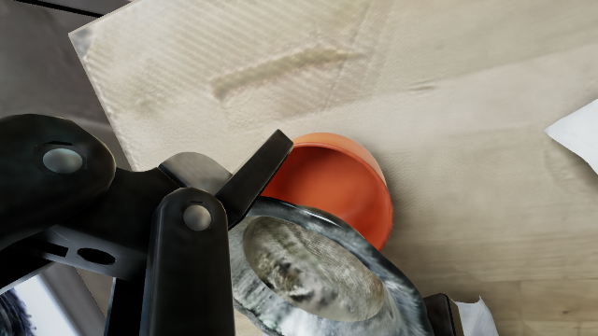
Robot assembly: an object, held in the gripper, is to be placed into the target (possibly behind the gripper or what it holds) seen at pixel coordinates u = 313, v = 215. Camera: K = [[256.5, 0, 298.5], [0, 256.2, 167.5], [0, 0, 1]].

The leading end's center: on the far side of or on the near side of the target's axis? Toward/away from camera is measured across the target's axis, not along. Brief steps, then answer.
Leading end at (319, 242), target at (313, 215)
Gap along the axis ≈ 13.5 mm
Pushed straight in, it lands at (324, 226)
Its miss has a component of 6.7 px to the far side
Scale that way ≈ 1.71 px/mm
Offset = 6.7 / 1.71 = 3.9 mm
Answer: far side

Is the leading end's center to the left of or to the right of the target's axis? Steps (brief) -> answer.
Leading end at (319, 242), target at (313, 215)
Gap along the axis ≈ 13.5 mm
Pushed straight in, it lands at (324, 226)
Its miss has a component of 12.9 px right
Scale that way ≈ 2.03 px/mm
Offset = 12.9 / 2.03 = 6.4 mm
Answer: right

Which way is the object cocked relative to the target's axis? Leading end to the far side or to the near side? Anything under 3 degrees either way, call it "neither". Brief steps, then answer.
Leading end at (319, 242)
20 mm back along its center line: (301, 279)
If it were straight, that would be at (311, 273)
The difference has a component of 10.2 px to the far side
At about 1.98 px/mm, that's 10.2 / 1.98 = 5.2 mm
Its tail end leans asin(5.2 / 20) = 15° that way, so its leading end points to the near side
Answer: near side

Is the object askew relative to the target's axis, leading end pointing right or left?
right

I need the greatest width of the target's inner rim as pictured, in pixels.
144

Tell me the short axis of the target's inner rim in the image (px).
122

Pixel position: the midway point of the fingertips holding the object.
(356, 214)

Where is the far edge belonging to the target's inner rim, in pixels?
(297, 268)

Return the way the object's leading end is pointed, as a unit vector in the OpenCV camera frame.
[0.41, -0.51, 0.75]

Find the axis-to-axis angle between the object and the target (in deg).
17

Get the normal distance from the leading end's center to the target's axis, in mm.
7.5
